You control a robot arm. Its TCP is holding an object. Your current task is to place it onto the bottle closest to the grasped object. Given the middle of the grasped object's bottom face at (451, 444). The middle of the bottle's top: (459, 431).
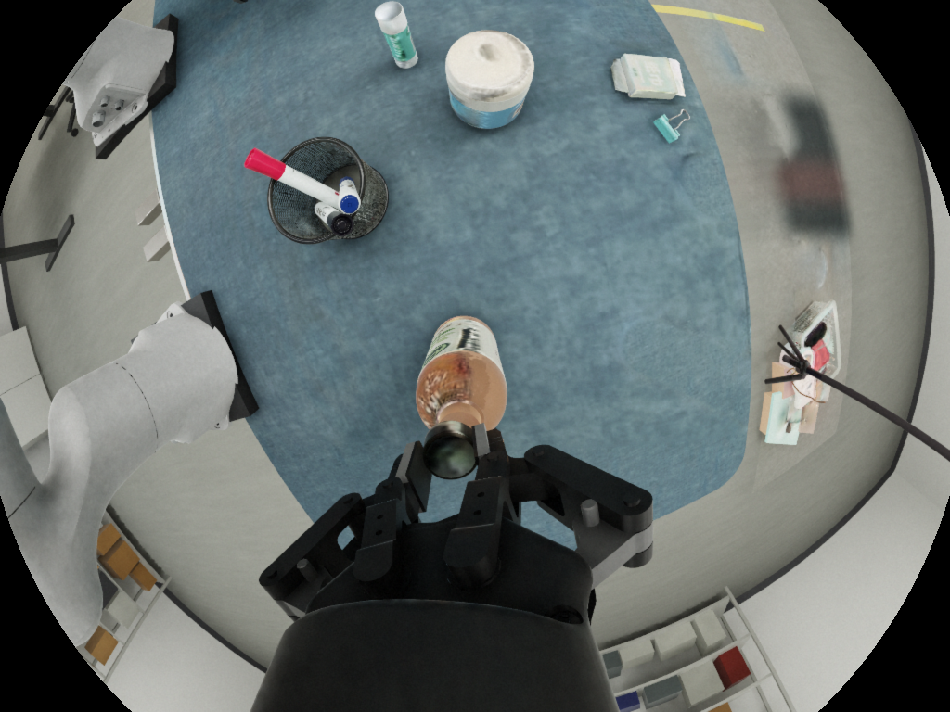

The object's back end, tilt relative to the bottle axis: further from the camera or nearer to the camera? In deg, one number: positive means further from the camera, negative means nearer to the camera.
-3

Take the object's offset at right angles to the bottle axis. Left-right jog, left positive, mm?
-4.0 mm

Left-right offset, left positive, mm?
4.0 mm
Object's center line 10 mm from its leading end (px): (451, 453)
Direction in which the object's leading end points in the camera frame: [-0.07, -0.26, 0.96]
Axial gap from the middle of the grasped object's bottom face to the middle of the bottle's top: 11.5 mm
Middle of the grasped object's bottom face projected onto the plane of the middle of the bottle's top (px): (452, 433)
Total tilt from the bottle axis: 5 degrees
